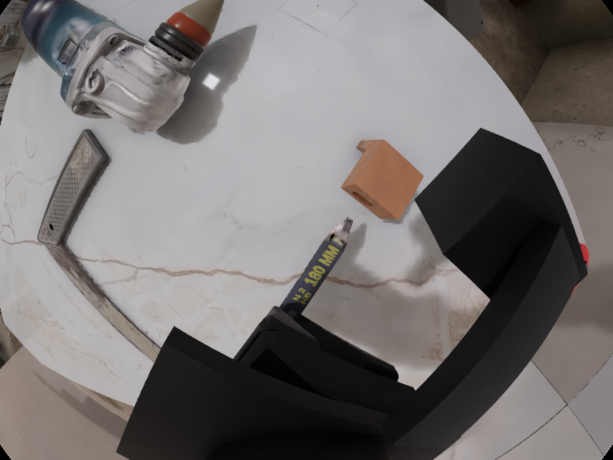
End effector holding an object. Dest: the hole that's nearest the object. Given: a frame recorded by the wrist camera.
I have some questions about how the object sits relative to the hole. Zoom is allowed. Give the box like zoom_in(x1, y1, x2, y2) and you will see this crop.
zoom_in(300, 170, 440, 310)
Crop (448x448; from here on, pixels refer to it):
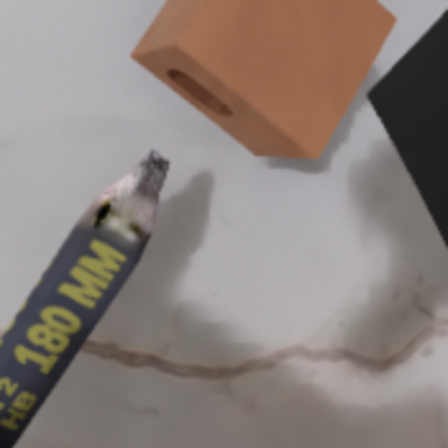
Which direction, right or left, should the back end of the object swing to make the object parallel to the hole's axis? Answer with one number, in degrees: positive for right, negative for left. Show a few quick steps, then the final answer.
Leading end at (161,155)
30 mm back along its center line: (71,294)
If it were straight, that would be at (70,293)
The difference has a component of 1.5 px right
At about 5.54 px/mm, that's 1.5 / 5.54 = 0.3 mm
Its back end leans asin(0.3 / 30) = 1° that way, so its leading end points left
Answer: -1
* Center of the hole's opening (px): (199,93)
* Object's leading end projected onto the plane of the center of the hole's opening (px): (201,94)
